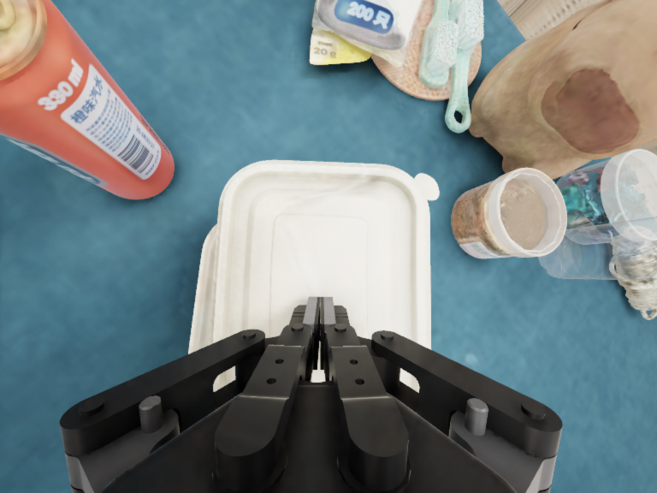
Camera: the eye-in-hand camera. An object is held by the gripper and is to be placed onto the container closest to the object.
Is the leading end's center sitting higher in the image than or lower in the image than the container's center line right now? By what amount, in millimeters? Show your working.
Leading end at [324, 311], container at [292, 348]
Gap along the axis ≈ 32.5 mm
Pushed straight on, it lands at [313, 305]
Its miss has a component of 42.4 px toward the top of the picture
Scale that way ≈ 1.44 px/mm
Offset = 42.4 / 1.44 = 29.4 mm
Answer: Higher, 29.4 mm
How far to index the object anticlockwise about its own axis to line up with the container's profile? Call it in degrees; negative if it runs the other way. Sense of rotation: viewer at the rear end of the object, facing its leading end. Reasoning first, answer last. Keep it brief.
Across its leading end, its midline runs from [211, 305] to [436, 316]
Matched to the container, that would run from [212, 302] to [436, 319]
So it's rolled about 2° anticlockwise
Answer: -2
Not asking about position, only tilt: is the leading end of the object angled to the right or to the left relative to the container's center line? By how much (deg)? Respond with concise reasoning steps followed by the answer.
Leading end at [324, 311]
10 mm back along its center line: [324, 313]
If it were straight, that would be at [329, 313]
The difference has a component of 4.0 px to the left
At about 1.68 px/mm, that's 4.0 / 1.68 = 2.4 mm
Its rear end leans asin(2.4 / 10) = 14° that way, so its leading end points to the right
Answer: Right, 14°
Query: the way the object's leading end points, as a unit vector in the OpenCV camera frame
[-0.02, 0.10, 1.00]
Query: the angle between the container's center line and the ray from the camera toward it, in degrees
16°
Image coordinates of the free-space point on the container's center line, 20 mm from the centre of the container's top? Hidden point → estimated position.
[296, 357]
